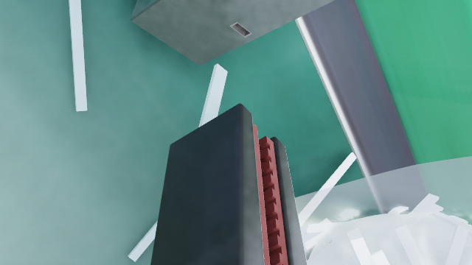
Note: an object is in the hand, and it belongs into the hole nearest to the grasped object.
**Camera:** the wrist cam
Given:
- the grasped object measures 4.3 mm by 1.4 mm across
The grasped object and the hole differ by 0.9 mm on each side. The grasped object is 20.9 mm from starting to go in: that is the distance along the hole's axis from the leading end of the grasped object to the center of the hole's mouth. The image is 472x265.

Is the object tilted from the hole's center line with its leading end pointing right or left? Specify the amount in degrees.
1° left

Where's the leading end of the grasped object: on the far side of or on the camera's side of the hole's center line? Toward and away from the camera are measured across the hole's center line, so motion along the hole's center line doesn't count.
camera's side

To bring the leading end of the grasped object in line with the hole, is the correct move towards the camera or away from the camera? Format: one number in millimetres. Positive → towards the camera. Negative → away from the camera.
-6.9

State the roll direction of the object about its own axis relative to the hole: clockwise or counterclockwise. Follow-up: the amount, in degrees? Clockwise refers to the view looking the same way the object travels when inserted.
Hard to tell from this view: probably between 14° clockwise and 16° counterclockwise. I'd look again from closer, or from another side.

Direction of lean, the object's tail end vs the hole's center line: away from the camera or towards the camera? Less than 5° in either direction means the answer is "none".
towards

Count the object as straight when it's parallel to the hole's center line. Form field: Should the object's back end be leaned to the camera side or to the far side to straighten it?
The back end should be leaned 11° to the far side.

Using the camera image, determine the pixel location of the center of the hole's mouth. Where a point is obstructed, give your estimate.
(241, 29)

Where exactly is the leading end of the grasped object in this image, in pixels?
(221, 68)

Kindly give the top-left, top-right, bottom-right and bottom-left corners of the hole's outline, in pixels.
(231, 26), (237, 23), (250, 33), (244, 36)

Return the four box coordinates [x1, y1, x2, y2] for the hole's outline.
[231, 23, 250, 36]

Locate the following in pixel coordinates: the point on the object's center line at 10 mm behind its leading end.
(215, 93)

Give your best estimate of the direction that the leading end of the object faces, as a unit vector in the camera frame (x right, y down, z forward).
[0.16, -0.79, 0.59]

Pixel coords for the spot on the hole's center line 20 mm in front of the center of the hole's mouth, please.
(227, 79)

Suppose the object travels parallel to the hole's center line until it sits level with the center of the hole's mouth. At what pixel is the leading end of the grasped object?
(235, 14)
